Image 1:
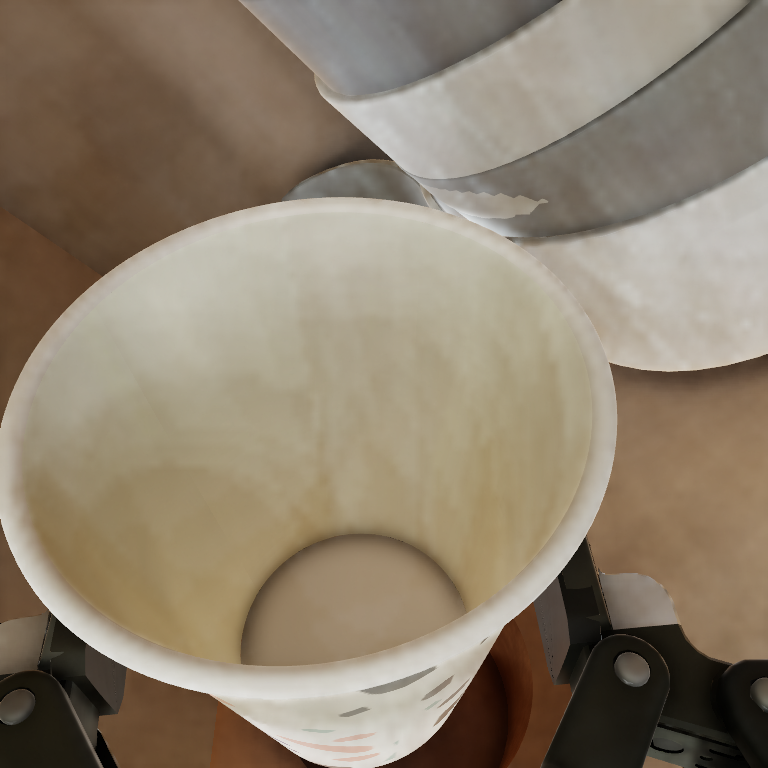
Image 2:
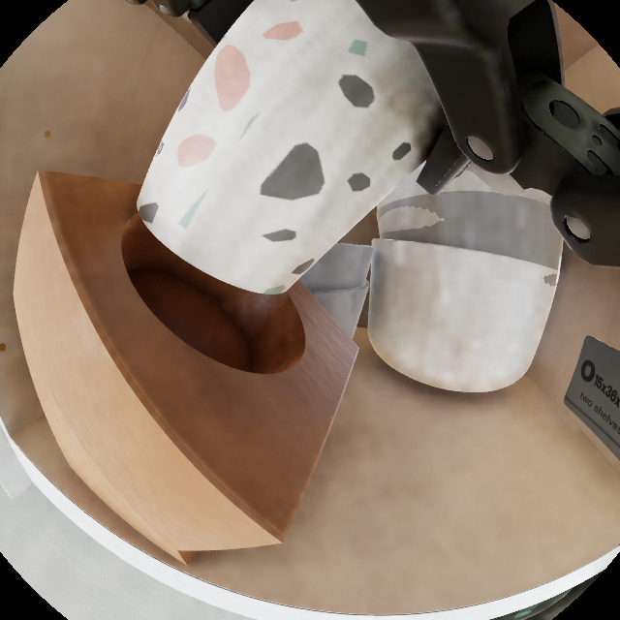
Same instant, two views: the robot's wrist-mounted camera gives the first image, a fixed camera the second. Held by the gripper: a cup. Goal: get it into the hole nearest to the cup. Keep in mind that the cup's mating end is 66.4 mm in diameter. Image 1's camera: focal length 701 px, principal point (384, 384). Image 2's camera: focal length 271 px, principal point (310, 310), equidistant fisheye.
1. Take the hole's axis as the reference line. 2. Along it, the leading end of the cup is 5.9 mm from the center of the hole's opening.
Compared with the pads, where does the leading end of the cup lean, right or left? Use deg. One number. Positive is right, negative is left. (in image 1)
1
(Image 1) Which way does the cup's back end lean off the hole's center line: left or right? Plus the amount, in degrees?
Left, 6°
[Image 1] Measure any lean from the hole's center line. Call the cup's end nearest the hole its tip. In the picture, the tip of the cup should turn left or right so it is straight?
left
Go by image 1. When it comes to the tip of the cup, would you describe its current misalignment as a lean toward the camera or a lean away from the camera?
Away
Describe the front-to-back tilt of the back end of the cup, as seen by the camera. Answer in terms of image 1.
Leaning toward the camera
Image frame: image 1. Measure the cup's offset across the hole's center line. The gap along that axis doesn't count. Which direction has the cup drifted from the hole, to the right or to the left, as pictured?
It has drifted to the left.
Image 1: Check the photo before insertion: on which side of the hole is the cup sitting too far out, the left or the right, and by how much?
The left, 14.1 mm
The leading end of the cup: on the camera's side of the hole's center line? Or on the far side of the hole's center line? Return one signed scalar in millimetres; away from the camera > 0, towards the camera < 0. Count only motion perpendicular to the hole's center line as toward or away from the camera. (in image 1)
0.5
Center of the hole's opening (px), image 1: (405, 668)
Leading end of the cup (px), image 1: (356, 645)
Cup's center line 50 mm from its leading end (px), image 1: (343, 562)
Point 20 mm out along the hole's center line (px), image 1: (414, 640)
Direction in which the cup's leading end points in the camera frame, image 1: [0.03, 0.64, 0.76]
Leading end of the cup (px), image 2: (218, 235)
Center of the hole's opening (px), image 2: (225, 277)
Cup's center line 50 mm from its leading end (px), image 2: (311, 112)
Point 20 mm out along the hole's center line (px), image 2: (266, 231)
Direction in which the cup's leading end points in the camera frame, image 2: [-0.62, 0.71, 0.34]
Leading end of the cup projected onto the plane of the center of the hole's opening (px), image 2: (208, 248)
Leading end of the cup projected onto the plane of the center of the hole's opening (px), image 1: (355, 653)
